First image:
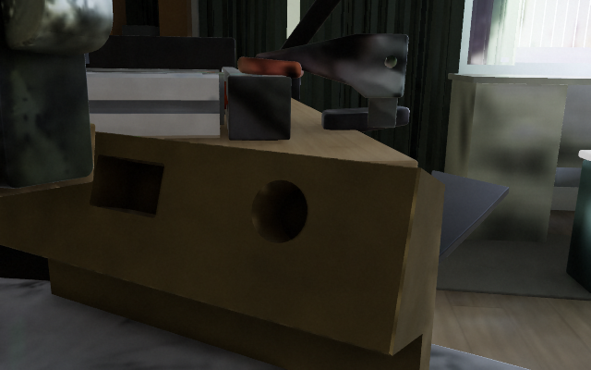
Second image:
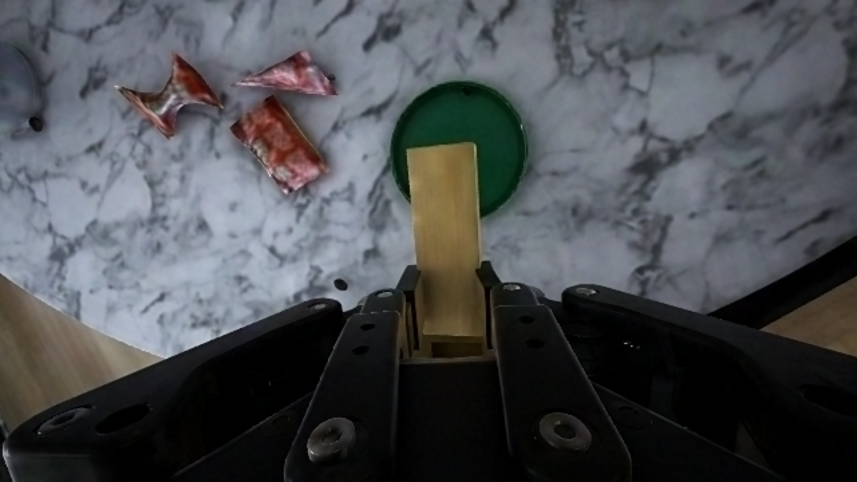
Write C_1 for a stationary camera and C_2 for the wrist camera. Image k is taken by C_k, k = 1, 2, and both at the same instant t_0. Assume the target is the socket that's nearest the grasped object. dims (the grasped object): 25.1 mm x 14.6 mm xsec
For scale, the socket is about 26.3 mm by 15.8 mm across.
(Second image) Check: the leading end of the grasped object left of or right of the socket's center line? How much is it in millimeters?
Right, 0.7 mm

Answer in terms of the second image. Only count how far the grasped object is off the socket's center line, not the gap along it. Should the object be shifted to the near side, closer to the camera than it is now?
No

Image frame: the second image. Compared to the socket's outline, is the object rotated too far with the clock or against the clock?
with

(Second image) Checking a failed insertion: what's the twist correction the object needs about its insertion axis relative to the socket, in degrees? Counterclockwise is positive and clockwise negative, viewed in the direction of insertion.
4.7°

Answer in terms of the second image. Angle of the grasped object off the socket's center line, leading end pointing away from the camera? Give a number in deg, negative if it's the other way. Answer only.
-14.2

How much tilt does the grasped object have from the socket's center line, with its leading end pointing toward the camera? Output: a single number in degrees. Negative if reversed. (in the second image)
14.2

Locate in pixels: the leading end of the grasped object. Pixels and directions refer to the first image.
(60, 144)

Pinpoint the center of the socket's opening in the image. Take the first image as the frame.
(125, 185)

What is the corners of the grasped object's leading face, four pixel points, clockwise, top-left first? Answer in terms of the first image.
(27, 108), (97, 123), (94, 182), (26, 163)

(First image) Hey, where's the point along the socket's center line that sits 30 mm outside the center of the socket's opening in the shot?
(35, 171)

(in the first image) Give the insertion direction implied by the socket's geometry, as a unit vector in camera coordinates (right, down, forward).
[0.43, 0.11, 0.90]

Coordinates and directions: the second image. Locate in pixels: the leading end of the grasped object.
(454, 327)

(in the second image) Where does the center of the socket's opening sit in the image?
(455, 354)

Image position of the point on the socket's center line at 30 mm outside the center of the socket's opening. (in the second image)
(451, 304)

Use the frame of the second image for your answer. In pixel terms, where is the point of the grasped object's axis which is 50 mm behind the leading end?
(446, 212)

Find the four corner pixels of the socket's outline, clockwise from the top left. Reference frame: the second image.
(430, 342), (482, 342), (483, 368), (426, 366)

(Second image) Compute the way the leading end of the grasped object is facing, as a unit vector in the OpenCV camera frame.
[0.08, 0.98, 0.19]

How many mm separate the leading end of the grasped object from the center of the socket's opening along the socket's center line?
23.4 mm

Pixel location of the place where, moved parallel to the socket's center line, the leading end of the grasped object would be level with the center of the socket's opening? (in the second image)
(457, 366)

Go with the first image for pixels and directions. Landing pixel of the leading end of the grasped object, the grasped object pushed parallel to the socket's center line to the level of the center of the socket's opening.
(126, 159)
